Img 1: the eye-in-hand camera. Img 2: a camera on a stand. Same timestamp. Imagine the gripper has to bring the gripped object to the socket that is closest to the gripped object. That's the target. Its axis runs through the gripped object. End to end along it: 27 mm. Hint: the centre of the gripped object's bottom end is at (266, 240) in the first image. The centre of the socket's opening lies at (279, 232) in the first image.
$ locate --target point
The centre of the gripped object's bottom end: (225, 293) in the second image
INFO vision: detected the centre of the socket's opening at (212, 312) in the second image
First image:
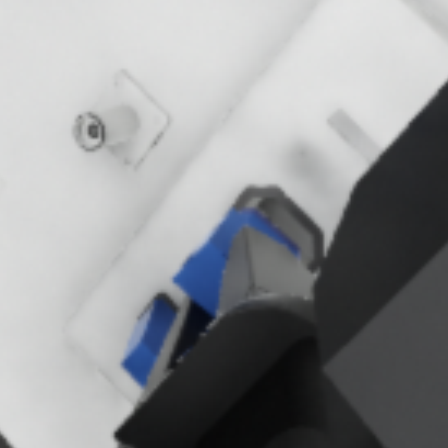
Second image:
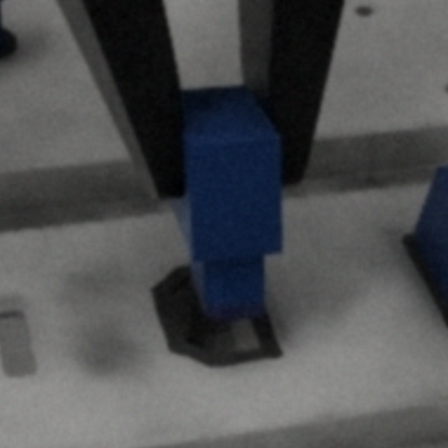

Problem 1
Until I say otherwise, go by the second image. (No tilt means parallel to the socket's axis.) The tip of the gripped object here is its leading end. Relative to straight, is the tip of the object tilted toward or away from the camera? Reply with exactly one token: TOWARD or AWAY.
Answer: TOWARD
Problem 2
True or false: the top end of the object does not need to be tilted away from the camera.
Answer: True
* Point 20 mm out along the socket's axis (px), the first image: (239, 258)
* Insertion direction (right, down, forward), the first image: [0.37, -0.22, 0.90]
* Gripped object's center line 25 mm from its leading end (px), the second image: (220, 125)
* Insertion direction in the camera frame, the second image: [-0.09, 0.79, 0.60]
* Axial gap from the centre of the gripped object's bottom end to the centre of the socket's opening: 3.5 mm
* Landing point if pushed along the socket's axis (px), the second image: (225, 313)
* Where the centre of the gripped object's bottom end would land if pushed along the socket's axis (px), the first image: (272, 236)
